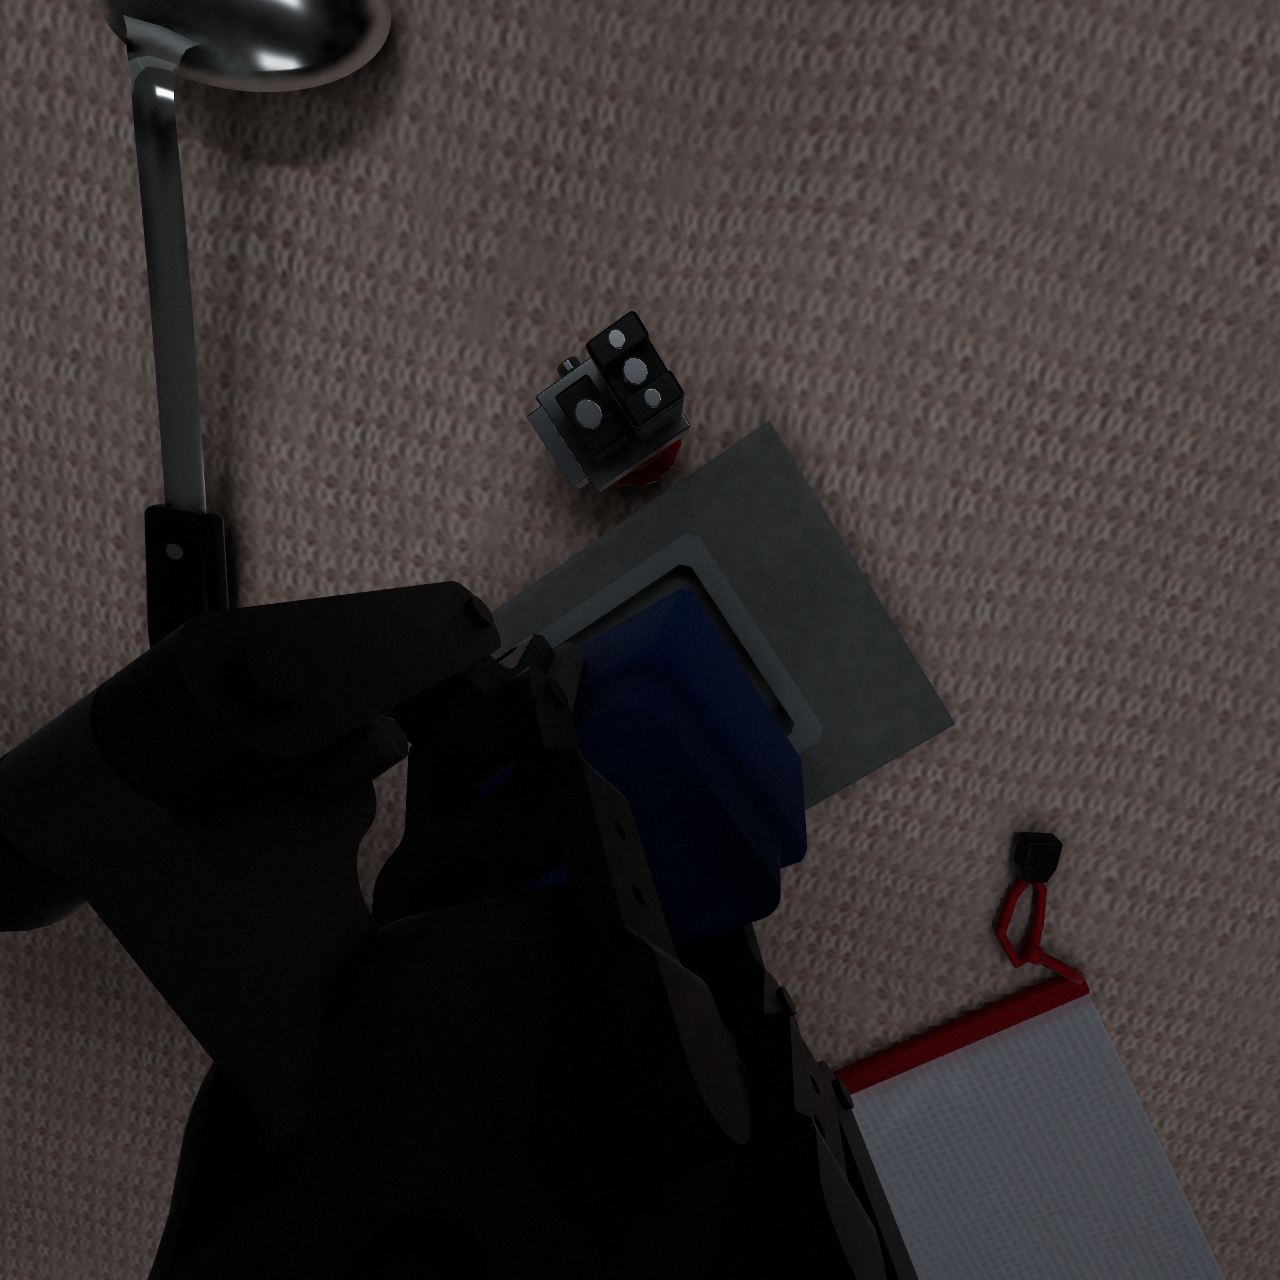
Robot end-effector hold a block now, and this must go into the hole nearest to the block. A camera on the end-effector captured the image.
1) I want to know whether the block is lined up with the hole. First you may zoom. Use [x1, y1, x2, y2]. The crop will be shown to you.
[420, 500, 950, 1030]
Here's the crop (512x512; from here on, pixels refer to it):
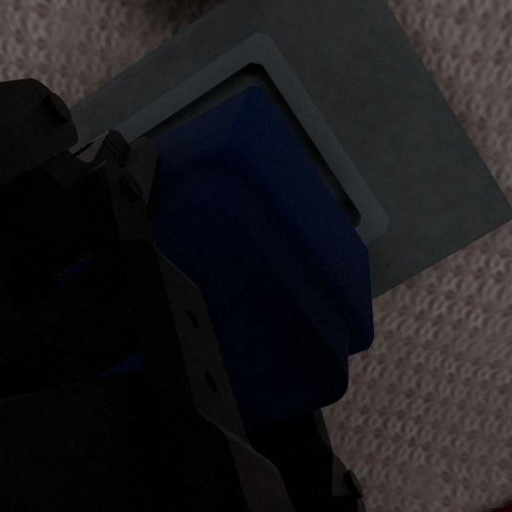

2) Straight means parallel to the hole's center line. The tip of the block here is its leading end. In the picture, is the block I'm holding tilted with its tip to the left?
No

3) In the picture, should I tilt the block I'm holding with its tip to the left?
Yes

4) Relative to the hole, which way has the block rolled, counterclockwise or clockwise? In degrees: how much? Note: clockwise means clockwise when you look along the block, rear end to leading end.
Clockwise, 1 deg

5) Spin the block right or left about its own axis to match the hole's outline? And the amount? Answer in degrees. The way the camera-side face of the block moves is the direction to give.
Left, 1 deg

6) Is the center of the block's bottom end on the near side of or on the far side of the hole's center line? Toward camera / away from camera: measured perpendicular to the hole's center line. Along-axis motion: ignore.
Far side

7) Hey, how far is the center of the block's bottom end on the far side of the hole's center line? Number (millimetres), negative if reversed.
1

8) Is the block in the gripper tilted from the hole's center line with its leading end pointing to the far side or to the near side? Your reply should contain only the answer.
Near side

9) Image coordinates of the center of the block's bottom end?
(224, 217)

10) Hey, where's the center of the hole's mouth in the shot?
(226, 196)

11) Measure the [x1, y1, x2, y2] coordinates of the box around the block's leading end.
[85, 79, 372, 328]

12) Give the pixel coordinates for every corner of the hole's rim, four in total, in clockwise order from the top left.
(88, 170), (257, 57), (365, 221), (198, 322)

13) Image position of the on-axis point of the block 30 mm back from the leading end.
(202, 278)

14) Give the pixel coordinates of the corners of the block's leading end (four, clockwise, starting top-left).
(85, 181), (259, 79), (372, 254), (196, 328)

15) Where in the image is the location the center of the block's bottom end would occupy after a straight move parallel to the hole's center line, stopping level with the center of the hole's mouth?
(226, 199)
